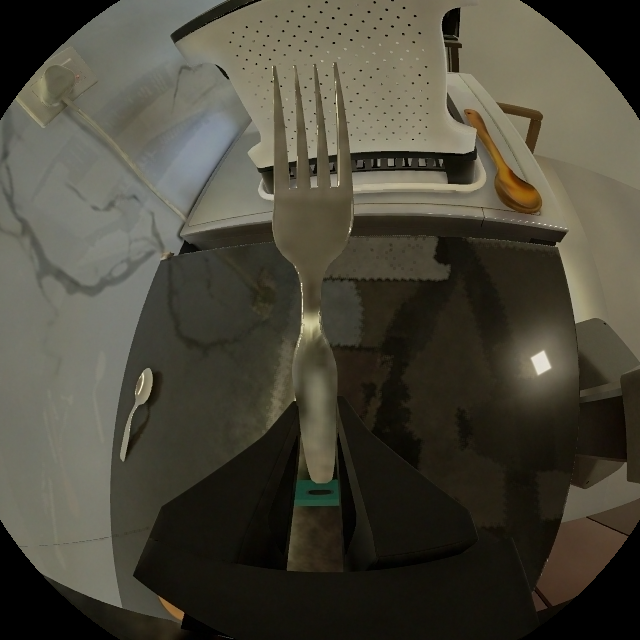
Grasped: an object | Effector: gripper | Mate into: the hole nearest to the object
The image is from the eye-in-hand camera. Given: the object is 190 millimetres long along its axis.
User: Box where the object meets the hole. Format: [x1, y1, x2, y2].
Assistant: [290, 420, 390, 520]
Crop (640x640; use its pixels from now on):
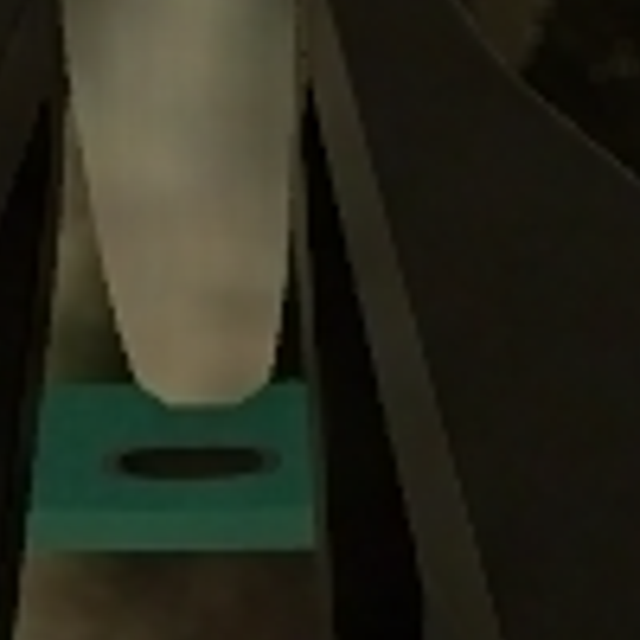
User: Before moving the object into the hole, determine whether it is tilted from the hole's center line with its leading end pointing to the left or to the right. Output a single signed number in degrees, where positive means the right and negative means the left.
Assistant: -4
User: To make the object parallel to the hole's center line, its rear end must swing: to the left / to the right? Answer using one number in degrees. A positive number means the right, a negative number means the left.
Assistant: -4
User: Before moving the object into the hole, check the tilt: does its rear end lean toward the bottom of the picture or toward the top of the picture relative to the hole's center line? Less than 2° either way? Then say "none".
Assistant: up
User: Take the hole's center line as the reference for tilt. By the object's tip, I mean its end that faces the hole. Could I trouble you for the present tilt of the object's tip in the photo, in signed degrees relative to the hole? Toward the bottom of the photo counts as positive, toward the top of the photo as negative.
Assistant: +17°
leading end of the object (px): [205, 403]
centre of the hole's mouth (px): [190, 463]
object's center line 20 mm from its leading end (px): [197, 287]
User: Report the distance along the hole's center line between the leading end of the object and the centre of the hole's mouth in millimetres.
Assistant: Hard to tell when looking along the axis: roughly 28 to 48 mm. A side view would settle it.
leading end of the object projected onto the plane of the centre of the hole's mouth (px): [236, 461]
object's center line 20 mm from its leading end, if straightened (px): [179, 353]
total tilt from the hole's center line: 18°
